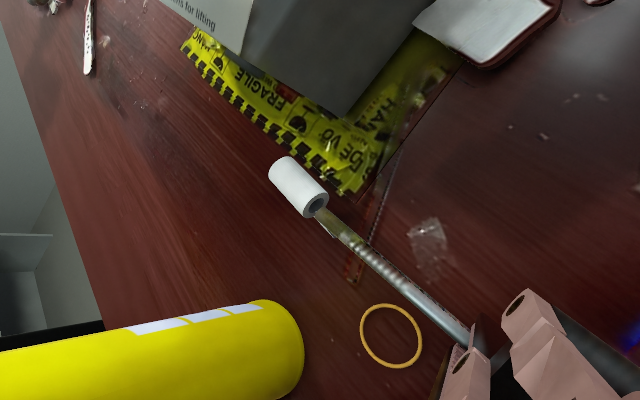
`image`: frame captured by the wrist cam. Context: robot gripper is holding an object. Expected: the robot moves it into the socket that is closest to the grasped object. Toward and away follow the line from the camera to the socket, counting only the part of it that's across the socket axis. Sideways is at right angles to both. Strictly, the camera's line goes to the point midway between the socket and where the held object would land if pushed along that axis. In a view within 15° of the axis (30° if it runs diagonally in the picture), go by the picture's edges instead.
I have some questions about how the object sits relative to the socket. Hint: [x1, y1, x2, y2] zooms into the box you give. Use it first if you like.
[280, 180, 380, 280]
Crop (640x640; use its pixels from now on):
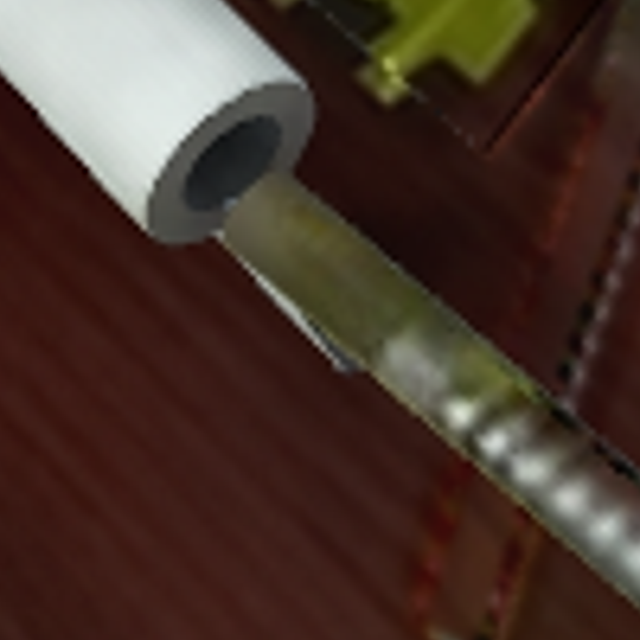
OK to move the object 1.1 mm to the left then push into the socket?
Not yet. That move goes the wrong way. Tilt the object's rear end 6° to the left and 5° nearer to the camera, pivoting on its leading end. Shift the object 1.1 mm to the right. Then guide it straight in.
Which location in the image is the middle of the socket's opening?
(232, 164)
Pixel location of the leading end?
(254, 208)
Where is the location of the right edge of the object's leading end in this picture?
(286, 171)
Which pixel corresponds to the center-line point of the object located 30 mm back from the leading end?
(552, 460)
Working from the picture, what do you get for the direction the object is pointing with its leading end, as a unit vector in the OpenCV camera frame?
[-0.71, -0.59, 0.39]
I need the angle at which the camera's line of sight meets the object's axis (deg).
68°
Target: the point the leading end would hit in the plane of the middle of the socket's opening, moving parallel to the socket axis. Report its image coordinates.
(223, 174)
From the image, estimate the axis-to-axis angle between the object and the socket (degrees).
8°
